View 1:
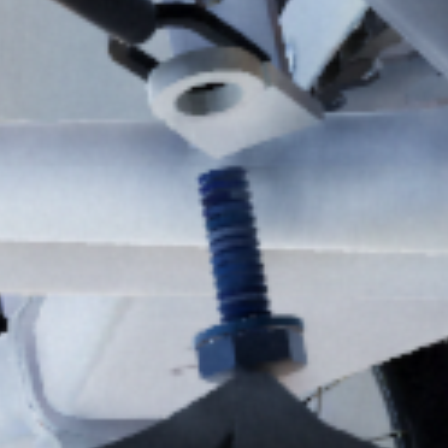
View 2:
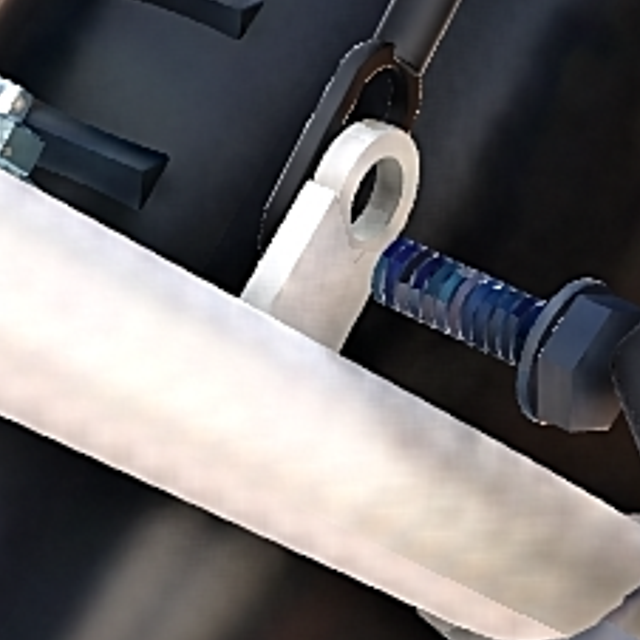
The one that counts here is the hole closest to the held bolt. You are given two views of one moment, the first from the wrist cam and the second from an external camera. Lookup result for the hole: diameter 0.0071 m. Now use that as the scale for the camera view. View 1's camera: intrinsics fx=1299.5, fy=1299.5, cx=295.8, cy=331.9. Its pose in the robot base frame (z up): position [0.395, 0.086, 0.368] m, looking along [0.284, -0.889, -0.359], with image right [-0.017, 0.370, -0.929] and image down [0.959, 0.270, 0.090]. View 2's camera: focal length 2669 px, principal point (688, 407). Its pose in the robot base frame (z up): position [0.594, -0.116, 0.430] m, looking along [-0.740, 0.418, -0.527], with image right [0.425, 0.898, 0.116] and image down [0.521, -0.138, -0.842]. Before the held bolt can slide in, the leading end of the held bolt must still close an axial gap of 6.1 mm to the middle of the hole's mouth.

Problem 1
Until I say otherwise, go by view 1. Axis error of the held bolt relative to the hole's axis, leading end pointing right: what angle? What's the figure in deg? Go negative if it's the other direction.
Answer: 1
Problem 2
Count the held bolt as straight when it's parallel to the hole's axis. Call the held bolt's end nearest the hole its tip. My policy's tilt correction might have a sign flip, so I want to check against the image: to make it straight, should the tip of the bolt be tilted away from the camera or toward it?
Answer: The tip should be tilted away from the camera.
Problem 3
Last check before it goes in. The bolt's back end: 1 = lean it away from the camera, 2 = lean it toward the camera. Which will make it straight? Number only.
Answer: 2
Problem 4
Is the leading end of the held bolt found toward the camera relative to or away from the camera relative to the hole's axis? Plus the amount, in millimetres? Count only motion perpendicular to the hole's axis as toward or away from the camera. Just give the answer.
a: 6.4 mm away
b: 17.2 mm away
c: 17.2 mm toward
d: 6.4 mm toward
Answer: a
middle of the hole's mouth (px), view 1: (209, 99)
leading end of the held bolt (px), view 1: (222, 176)
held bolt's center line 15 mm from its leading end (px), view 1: (244, 311)
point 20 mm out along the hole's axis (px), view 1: (241, 278)
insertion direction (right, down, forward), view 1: [-0.18, -0.94, 0.28]
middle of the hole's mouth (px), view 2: (377, 199)
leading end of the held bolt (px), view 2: (393, 270)
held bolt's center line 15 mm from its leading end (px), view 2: (541, 339)
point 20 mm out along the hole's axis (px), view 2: (581, 275)
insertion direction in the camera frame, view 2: [-0.86, -0.34, 0.38]
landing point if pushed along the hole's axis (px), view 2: (332, 247)
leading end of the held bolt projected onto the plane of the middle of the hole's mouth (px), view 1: (212, 125)
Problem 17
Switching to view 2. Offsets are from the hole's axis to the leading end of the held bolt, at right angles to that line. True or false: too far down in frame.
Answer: True
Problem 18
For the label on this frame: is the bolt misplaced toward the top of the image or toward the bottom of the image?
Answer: Bottom
